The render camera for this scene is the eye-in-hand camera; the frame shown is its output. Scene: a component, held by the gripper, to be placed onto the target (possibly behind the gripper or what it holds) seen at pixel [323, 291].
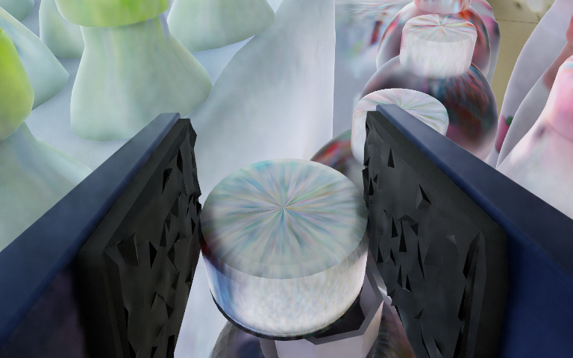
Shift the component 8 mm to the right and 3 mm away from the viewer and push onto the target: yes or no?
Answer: Yes. It's already straight, so go ahead.
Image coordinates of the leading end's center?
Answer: (286, 270)
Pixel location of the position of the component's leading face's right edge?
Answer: (363, 269)
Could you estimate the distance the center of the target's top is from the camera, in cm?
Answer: 11.1 cm
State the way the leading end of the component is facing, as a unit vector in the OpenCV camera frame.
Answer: [0.03, 0.75, 0.67]
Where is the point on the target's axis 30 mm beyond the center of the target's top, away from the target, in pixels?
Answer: (326, 194)
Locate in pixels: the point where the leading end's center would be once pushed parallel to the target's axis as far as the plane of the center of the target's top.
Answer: (288, 302)
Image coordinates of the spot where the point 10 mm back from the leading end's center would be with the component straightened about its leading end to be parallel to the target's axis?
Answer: (284, 237)
